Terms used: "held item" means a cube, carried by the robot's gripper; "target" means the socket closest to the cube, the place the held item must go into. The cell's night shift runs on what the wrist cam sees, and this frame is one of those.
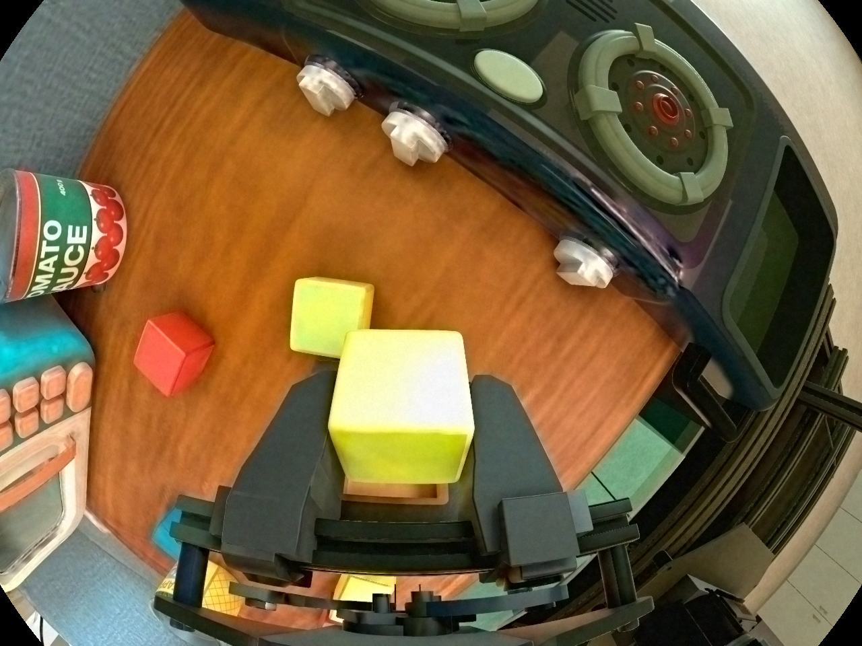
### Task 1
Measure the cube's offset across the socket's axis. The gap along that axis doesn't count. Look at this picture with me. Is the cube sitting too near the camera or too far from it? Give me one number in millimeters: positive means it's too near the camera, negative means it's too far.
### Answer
+6.2 mm
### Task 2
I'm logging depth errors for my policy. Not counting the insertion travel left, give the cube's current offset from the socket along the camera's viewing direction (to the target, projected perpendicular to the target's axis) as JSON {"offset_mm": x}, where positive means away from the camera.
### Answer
{"offset_mm": -6.2}
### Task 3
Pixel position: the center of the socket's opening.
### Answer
[390, 453]
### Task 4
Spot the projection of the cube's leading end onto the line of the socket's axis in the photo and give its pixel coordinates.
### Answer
[387, 421]
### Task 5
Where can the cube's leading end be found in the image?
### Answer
[403, 438]
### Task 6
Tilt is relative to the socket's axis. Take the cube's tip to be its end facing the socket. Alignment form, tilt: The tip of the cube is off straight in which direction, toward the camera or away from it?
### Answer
The tip is off straight by 5° away from the camera.
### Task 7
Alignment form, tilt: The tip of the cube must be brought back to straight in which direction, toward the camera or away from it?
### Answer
The tip must be brought back 5° toward the camera.
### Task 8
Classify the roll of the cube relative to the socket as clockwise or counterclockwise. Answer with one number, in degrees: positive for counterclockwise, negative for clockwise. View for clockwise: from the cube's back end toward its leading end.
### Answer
1
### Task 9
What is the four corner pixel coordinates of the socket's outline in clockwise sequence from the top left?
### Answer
[348, 414], [438, 417], [440, 497], [334, 492]
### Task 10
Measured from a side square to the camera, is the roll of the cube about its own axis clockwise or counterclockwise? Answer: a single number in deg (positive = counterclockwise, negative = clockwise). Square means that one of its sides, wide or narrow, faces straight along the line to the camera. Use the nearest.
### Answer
-3
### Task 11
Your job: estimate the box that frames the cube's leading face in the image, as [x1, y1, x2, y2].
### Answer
[347, 395, 458, 484]
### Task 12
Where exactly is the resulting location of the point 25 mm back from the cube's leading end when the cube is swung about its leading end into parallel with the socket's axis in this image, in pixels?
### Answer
[402, 377]
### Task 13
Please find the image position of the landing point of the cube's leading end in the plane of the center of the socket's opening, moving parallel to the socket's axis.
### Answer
[404, 468]
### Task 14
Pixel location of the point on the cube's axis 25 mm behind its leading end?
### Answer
[401, 384]
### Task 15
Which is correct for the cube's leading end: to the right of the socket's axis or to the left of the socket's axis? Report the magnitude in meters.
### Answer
right, 0.0044 m
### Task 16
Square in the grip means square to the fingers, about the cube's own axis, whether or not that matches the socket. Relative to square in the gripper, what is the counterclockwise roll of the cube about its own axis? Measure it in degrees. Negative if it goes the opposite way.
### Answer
-1
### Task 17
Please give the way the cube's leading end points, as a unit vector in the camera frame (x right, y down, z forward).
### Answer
[-0.04, 0.75, 0.67]
